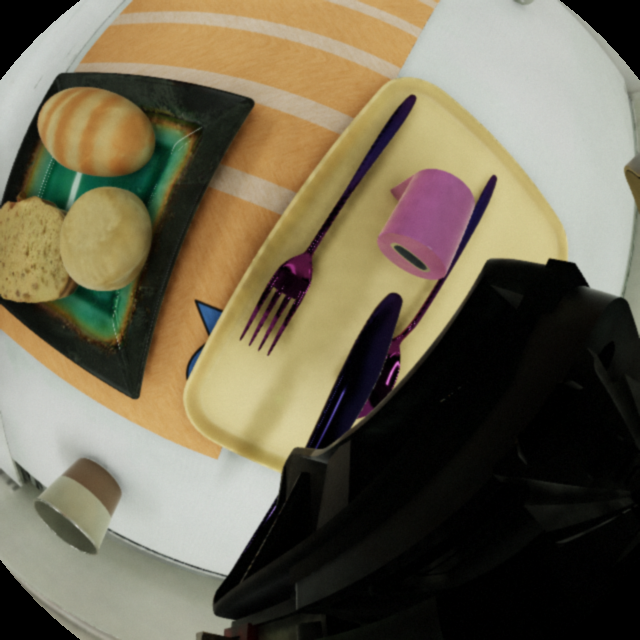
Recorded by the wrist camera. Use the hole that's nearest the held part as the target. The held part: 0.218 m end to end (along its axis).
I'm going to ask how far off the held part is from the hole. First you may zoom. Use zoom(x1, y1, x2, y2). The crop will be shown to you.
zoom(290, 230, 480, 420)
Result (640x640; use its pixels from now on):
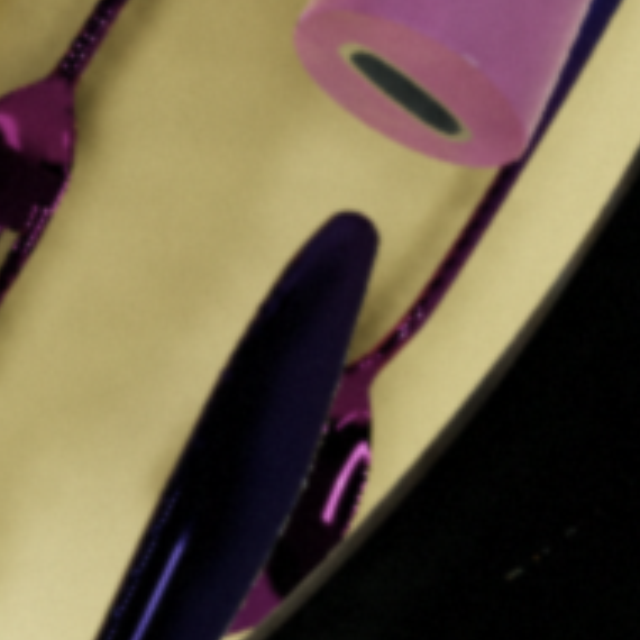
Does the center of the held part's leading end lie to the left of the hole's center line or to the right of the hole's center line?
right
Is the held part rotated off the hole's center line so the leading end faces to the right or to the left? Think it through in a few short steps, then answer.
Leading end at [362, 213]
50 mm back along its center line: [203, 547]
If it were straight, that would be at [177, 534]
The difference has a component of 29.5 px to the right
At about 7.5 px/mm, that's 29.5 / 7.5 = 3.9 mm
Its rear end leans asin(3.9 / 50) = 4° that way, so its leading end points to the left
Answer: left
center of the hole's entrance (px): [406, 94]
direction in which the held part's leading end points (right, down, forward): [0.44, -0.89, 0.07]
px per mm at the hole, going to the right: 7.1
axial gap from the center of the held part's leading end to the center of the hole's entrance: 18.2 mm
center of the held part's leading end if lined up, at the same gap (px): [349, 201]
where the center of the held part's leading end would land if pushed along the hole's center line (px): [418, 107]
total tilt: 5°
